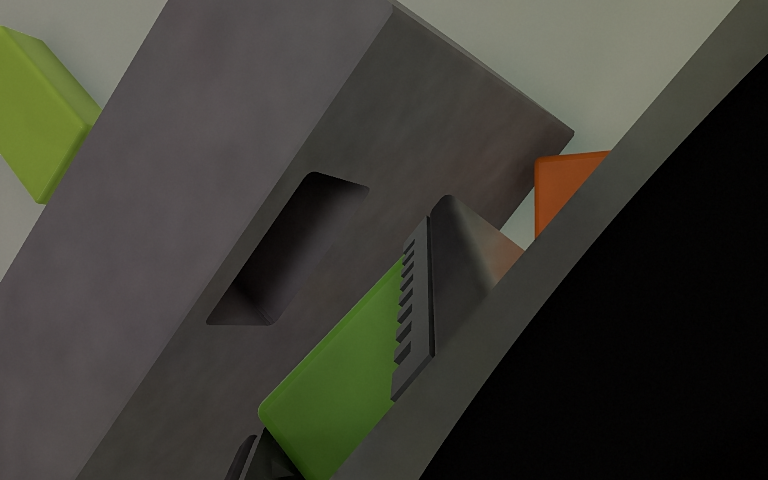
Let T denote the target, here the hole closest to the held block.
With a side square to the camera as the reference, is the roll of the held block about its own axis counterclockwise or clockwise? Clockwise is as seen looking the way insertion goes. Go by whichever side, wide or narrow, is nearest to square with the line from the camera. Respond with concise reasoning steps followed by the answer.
Across its leading end, its midline runs from [282, 415] to [444, 248]
Square to the camera, that would run from [274, 413] to [448, 254]
So it's rolled about 10° counterclockwise
=> counterclockwise
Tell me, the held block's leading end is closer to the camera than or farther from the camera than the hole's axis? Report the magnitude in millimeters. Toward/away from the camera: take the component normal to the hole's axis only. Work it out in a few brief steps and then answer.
Leading end at [362, 332], hole at [290, 254]
Gap along the axis ≈ 25.5 mm
Pushed straight in, it lands at [245, 207]
Its miss has a component of 64.2 px closer to the camera
Scale that way ≈ 3.71 px/mm
Offset = 64.2 / 3.71 = 17.3 mm
=> 17.3 mm closer
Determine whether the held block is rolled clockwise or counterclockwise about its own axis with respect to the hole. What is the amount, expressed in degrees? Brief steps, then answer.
Across its leading end, its midline runs from [282, 415] to [444, 248]
Matched to the hole, that would run from [297, 415] to [433, 243]
So it's rolled about 13° clockwise
=> 13° clockwise
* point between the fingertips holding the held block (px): [417, 389]
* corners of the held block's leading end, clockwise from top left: [422, 229], [462, 264], [312, 420], [248, 410]
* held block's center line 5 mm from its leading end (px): [388, 361]
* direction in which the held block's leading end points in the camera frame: [-0.63, -0.64, 0.45]
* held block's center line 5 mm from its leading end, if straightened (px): [388, 360]
